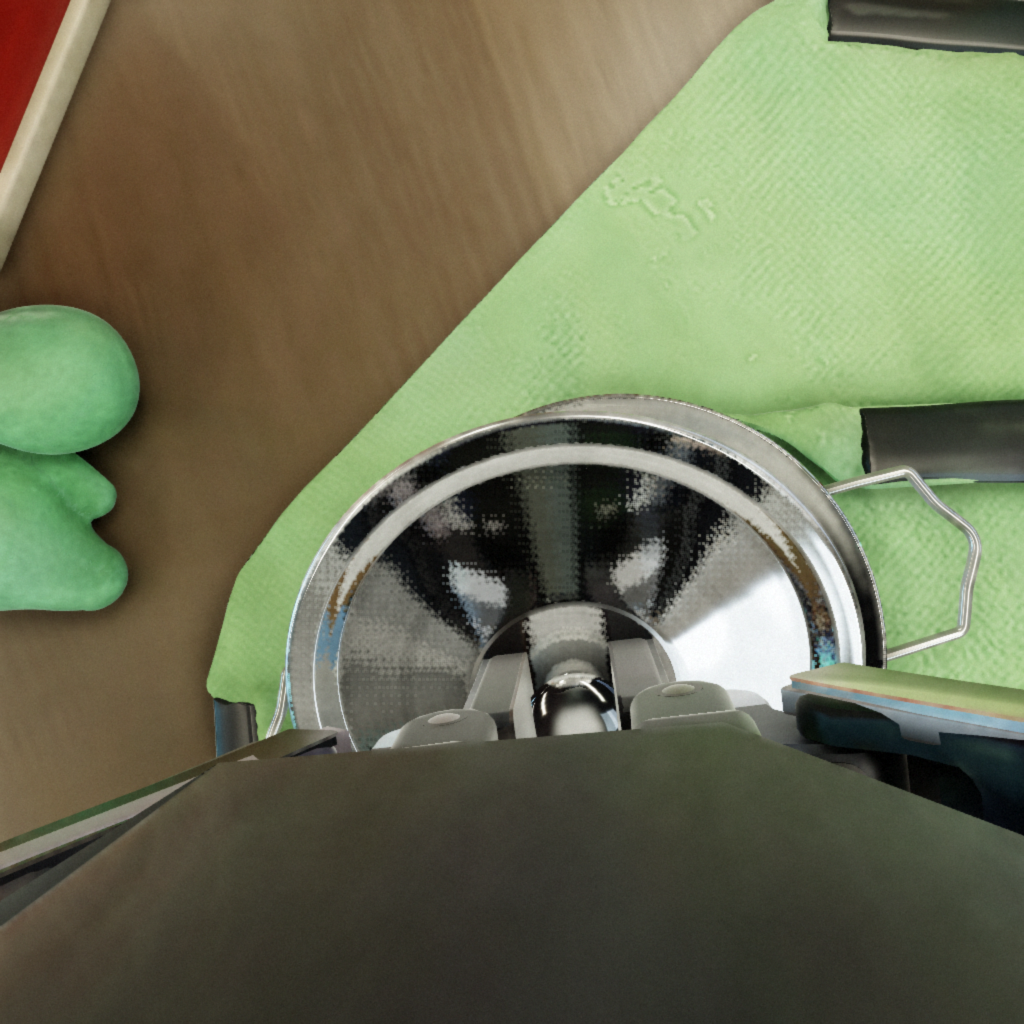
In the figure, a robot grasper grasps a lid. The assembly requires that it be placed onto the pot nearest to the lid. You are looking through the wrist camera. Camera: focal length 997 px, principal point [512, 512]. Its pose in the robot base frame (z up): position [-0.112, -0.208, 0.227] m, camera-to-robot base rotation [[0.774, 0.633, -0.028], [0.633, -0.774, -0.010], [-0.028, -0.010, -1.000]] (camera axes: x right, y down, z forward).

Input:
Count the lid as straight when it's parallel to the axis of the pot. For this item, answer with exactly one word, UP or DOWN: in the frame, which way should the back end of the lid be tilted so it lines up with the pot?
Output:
UP
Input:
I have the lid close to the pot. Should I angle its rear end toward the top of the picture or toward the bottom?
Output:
Top
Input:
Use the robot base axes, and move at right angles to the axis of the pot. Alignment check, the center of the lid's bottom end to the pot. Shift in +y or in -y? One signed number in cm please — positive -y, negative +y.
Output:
-0.80
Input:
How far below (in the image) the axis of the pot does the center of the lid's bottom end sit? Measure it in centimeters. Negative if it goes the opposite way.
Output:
0.22
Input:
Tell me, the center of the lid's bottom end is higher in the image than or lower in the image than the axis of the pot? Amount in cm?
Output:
Lower, 0.22 cm
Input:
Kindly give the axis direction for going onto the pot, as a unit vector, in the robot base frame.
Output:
[0.00, 0.00, -1.00]
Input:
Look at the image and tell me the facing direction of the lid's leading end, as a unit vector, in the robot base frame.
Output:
[-0.26, 0.29, -0.92]
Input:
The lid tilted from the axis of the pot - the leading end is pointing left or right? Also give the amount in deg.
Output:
Left, 1°
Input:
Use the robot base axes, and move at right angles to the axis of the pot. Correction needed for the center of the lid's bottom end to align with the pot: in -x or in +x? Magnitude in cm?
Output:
+x, 0.63 cm
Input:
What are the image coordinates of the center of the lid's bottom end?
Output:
[573, 683]
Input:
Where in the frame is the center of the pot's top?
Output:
[623, 655]
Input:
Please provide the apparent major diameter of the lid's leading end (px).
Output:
575 px
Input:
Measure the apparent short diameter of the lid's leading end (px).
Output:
493 px
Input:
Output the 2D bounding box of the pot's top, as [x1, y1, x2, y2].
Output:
[364, 393, 886, 917]
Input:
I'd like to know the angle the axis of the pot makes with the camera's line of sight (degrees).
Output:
9°
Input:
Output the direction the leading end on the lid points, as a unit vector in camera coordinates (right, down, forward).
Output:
[0.00, -0.38, 0.92]
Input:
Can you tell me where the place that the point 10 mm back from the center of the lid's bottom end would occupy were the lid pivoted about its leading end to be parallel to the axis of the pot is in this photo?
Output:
[575, 693]
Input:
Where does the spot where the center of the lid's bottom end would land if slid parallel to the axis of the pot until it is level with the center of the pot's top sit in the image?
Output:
[570, 667]
